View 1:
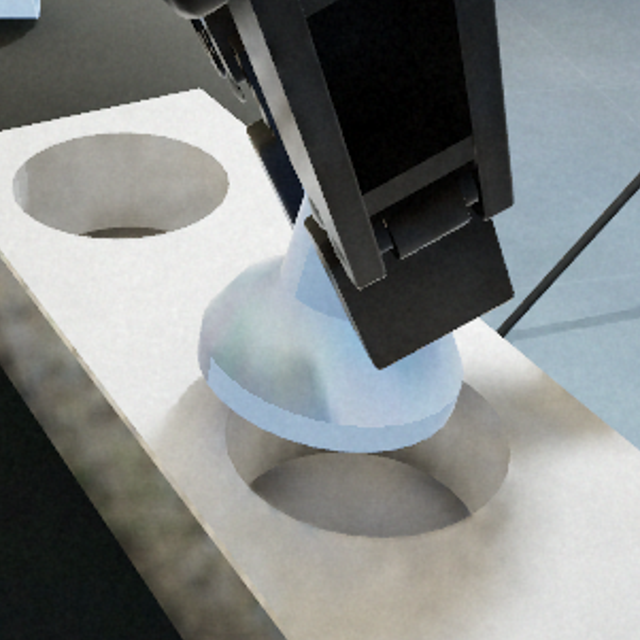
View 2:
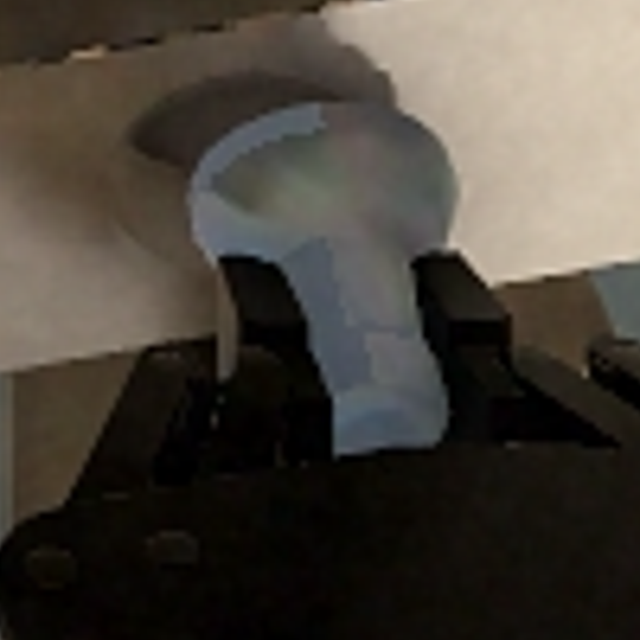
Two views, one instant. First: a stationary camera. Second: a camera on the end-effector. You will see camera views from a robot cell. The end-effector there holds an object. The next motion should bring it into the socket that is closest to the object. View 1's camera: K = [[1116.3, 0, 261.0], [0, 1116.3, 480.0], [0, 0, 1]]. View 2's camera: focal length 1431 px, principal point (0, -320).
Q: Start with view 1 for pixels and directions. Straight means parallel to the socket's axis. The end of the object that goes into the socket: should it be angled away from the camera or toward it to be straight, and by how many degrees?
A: Away from the camera, 4°

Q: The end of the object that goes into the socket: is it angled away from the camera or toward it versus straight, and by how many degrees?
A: Toward the camera, 4°

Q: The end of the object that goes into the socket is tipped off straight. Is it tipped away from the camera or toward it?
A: toward

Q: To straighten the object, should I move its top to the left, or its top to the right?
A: Top to the left

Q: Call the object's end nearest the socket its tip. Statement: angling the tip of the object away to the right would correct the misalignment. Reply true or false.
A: true

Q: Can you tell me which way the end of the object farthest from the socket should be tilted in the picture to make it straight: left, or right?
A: Left

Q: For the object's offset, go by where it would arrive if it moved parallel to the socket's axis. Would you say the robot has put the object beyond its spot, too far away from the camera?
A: Yes

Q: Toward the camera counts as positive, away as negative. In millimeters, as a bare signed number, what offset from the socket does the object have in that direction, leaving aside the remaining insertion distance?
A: -7.7

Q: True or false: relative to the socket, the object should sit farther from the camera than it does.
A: False

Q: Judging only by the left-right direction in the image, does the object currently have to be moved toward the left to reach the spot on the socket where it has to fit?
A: No

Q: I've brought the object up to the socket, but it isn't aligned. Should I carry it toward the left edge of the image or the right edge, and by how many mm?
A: The right edge, 6.2 mm

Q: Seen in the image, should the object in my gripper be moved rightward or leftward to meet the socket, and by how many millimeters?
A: Rightward, 6.2 mm
